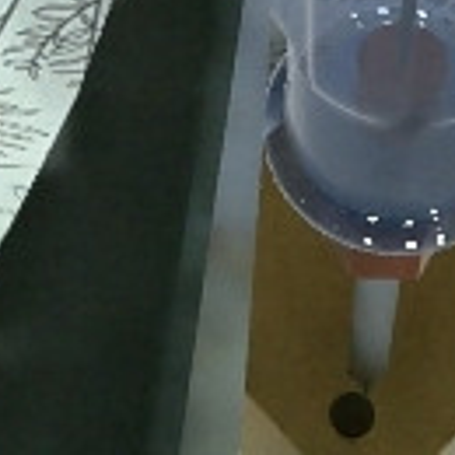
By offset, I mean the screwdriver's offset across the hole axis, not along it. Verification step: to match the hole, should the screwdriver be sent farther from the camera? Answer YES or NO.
NO
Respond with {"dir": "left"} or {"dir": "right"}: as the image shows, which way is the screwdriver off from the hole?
{"dir": "right"}
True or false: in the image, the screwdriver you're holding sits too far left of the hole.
False
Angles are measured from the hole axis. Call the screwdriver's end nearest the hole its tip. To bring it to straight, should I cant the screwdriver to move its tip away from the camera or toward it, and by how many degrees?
Tip toward the camera, 2°
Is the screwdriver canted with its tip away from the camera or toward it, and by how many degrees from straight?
Tip away from the camera, 2°
